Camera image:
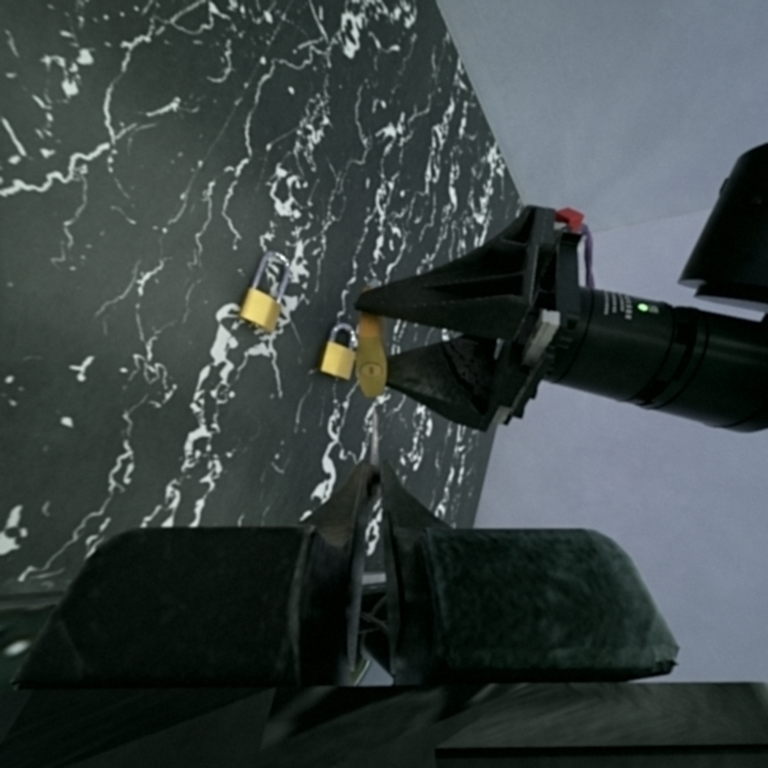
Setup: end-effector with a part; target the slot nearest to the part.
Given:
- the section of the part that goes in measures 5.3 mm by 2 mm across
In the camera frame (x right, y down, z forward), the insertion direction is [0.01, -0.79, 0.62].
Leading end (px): [375, 409]
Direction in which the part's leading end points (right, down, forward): [0.01, -0.96, 0.28]

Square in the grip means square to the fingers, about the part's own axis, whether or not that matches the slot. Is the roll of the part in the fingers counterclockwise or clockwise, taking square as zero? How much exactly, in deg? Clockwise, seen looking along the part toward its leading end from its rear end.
Can't tell exactly from this view: probably between 1 degree clockwise and 35 degrees counterclockwise. I'd look again from closer, or from another side.

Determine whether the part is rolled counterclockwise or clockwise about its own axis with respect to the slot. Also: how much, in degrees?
Unclear from this view: probably between 3 degrees clockwise and 33 degrees counterclockwise. A closer look or another angle would help.
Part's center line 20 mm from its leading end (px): [374, 452]

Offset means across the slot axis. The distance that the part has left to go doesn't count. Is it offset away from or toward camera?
Toward

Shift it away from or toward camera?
Away

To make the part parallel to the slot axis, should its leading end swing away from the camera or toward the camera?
Away

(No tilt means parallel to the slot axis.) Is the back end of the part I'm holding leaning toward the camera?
No.
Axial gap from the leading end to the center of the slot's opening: 26.4 mm
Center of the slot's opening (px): [371, 370]
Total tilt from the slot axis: 22 degrees
